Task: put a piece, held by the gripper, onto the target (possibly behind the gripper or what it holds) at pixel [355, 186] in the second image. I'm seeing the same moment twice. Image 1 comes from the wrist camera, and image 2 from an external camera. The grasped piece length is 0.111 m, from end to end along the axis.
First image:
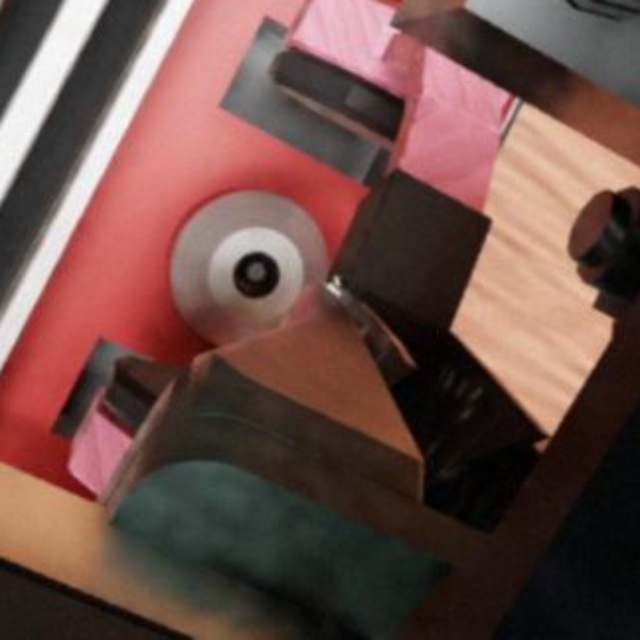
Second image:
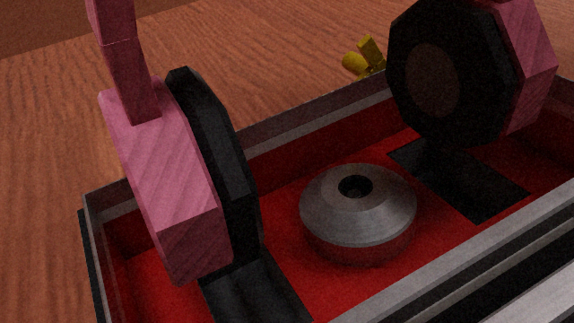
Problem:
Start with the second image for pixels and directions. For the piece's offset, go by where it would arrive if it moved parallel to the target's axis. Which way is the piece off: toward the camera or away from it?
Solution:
Toward the camera, 3 mm.
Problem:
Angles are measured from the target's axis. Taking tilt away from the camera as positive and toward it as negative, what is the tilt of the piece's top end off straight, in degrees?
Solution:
-2.6°
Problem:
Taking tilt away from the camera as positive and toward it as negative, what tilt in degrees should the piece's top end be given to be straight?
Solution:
+2.6°
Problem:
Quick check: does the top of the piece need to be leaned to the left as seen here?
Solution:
Yes.
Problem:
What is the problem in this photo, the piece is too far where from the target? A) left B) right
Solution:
A
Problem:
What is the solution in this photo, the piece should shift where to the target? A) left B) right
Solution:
B
